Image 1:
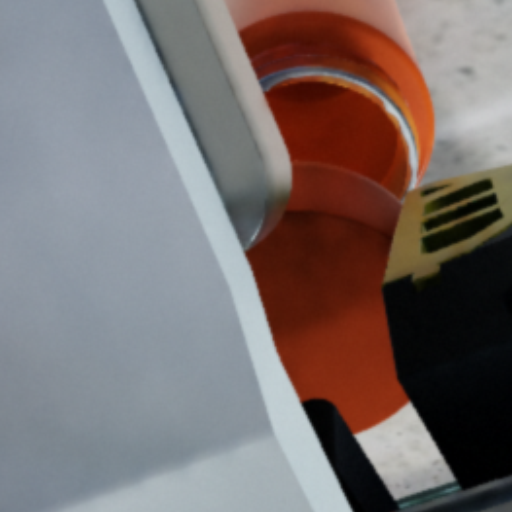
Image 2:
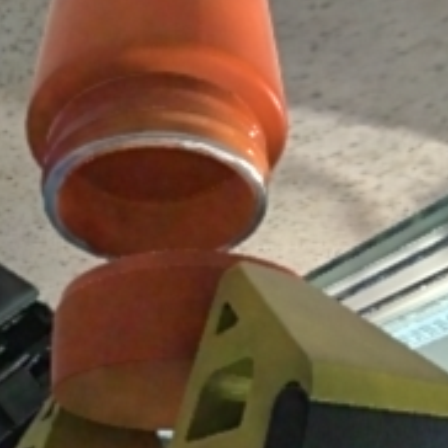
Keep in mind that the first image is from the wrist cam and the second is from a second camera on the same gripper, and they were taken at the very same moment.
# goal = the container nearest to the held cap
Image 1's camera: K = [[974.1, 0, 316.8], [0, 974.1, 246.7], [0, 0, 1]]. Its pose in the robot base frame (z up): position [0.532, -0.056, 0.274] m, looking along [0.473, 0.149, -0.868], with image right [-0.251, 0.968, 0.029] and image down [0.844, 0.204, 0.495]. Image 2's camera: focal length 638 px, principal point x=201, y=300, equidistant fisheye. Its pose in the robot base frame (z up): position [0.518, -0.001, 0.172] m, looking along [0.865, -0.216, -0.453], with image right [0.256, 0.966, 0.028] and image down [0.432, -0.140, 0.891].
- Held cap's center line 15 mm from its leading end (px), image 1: x=297, y=325
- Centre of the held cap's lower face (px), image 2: x=188, y=311
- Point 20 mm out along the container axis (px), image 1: x=314, y=221
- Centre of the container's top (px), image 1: x=311, y=171

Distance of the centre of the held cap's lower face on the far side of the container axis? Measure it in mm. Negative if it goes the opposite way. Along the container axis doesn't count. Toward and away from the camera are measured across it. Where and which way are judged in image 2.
15.2

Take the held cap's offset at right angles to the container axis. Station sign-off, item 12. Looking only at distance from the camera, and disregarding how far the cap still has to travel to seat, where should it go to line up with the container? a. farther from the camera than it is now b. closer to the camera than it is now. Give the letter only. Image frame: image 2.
b

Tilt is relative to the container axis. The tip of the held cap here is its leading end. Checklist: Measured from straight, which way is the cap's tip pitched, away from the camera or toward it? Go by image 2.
The tip is pitched 3° toward the camera.

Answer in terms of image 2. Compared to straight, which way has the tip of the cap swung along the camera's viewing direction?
Toward the camera
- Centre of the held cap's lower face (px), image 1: x=299, y=278
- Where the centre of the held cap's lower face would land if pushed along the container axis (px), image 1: x=298, y=245
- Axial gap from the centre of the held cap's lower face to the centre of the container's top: 12.7 mm
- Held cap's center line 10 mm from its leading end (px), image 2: x=188, y=360
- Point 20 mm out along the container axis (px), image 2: x=154, y=310
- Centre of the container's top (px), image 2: x=155, y=212
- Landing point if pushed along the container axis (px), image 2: x=187, y=254

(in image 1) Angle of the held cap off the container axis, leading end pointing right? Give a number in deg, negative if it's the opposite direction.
2
